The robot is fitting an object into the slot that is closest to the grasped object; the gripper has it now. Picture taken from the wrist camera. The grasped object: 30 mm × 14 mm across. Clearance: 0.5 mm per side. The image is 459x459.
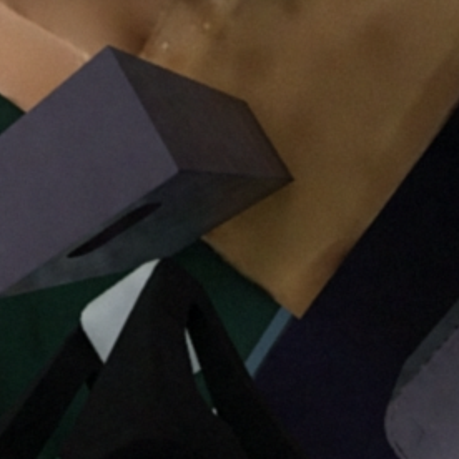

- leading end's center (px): [119, 283]
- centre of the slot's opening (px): [113, 231]
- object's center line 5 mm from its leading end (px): [129, 298]
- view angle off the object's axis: 82.8 degrees
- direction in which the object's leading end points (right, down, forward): [-0.52, -0.81, 0.26]
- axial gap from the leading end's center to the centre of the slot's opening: 13.7 mm
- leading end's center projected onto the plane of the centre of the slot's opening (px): [97, 239]
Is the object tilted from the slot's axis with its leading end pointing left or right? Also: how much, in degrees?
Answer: left, 4.8 degrees
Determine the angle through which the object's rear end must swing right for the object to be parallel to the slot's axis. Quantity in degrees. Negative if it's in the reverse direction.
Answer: -4.8
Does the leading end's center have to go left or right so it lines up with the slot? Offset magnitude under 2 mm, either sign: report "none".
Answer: right
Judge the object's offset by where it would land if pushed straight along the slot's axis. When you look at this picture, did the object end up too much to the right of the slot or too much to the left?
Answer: left
